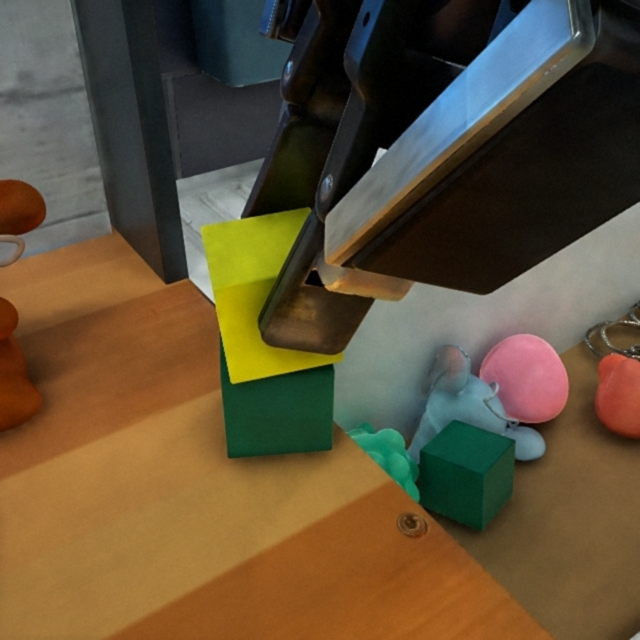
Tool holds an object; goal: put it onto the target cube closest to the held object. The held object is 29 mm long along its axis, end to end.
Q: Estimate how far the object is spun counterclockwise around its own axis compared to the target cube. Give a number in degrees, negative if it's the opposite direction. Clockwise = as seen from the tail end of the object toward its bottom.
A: +6
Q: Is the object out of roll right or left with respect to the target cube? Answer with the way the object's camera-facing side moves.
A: Right
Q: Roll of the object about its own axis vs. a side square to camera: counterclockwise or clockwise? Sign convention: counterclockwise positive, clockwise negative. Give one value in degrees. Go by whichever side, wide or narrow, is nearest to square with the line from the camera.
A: +6
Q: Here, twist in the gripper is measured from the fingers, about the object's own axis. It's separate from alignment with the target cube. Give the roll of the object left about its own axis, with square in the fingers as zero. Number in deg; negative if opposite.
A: -3
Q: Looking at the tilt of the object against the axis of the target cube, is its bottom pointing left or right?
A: Right
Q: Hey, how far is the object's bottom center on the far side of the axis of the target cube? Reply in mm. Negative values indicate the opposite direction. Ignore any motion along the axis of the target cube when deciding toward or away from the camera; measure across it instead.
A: -1.9
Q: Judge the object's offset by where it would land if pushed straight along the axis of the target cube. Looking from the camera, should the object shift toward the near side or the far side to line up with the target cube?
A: Far side
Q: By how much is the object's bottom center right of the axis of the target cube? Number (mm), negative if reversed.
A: +1.1
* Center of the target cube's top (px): [274, 340]
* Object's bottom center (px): [278, 338]
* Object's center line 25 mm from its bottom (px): [267, 259]
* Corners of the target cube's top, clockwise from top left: [218, 312], [321, 306], [335, 370], [219, 379]
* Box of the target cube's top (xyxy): [218, 306, 335, 379]
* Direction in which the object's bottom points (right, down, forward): [0.07, 0.79, 0.60]
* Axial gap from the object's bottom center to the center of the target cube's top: 1.9 mm
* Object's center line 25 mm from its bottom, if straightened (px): [275, 257]
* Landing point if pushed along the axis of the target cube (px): [278, 344]
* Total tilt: 5 degrees
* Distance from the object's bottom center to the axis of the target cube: 2.2 mm
